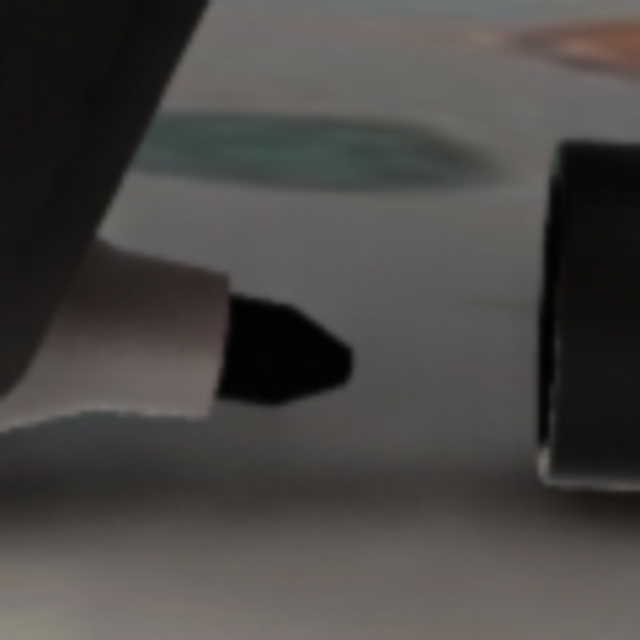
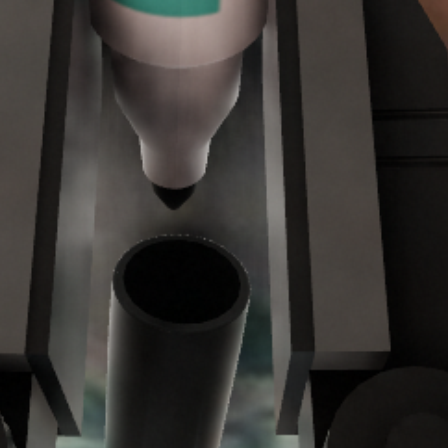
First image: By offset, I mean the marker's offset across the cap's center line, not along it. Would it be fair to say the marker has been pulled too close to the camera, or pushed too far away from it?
pulled

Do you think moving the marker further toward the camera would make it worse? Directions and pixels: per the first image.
Yes

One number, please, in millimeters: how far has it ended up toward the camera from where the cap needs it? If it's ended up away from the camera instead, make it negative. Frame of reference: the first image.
+1.2 mm

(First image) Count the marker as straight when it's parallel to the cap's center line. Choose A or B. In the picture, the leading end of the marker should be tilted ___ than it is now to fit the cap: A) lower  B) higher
B

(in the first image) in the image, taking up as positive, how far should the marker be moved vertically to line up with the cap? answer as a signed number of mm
+2.8 mm

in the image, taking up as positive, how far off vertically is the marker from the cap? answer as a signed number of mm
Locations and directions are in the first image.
-2.8 mm

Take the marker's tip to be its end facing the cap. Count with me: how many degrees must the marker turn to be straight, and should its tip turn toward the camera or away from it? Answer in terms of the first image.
5 degrees, toward the camera.
